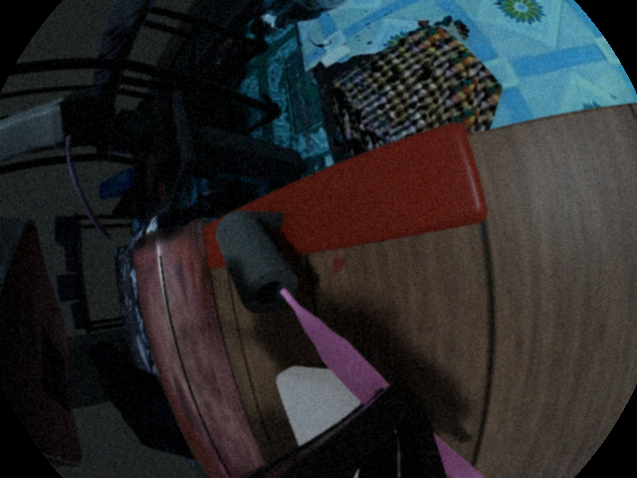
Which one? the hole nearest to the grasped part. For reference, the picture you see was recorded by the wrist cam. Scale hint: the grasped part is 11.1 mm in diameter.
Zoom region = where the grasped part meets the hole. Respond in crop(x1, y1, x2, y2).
crop(220, 210, 380, 370)
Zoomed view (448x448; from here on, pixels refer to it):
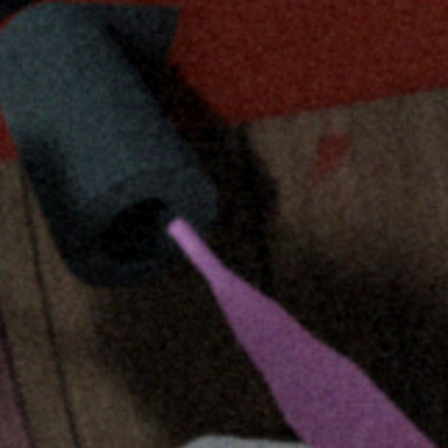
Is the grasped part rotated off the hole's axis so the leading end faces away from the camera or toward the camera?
Toward
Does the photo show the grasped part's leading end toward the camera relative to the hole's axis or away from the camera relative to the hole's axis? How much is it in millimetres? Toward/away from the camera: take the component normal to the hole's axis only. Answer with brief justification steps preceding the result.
Leading end at [176, 225], hole at [142, 231]
Gap along the axis ≈ 4.3 mm
Pushed straight in, it lands at [163, 204]
Its miss has a component of 13.7 px toward the camera
Scale that way ≈ 4.33 px/mm
Offset = 13.7 / 4.33 = 3.2 mm
So: Toward, 3.2 mm
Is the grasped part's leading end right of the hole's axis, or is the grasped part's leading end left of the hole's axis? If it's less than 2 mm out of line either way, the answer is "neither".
Right
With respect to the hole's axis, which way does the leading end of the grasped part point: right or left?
Left
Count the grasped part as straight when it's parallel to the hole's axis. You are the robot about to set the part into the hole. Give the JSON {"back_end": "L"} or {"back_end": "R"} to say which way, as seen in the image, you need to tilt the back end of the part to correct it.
{"back_end": "L"}
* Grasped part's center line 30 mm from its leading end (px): [321, 393]
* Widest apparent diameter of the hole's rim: 89 px
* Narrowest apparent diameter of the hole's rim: 55 px
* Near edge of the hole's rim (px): [127, 207]
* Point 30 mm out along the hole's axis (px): [245, 400]
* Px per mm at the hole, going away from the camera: 4.2
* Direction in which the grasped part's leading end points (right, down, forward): [-0.64, -0.63, 0.44]
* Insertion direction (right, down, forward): [-0.52, -0.55, 0.66]
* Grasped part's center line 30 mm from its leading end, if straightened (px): [292, 400]
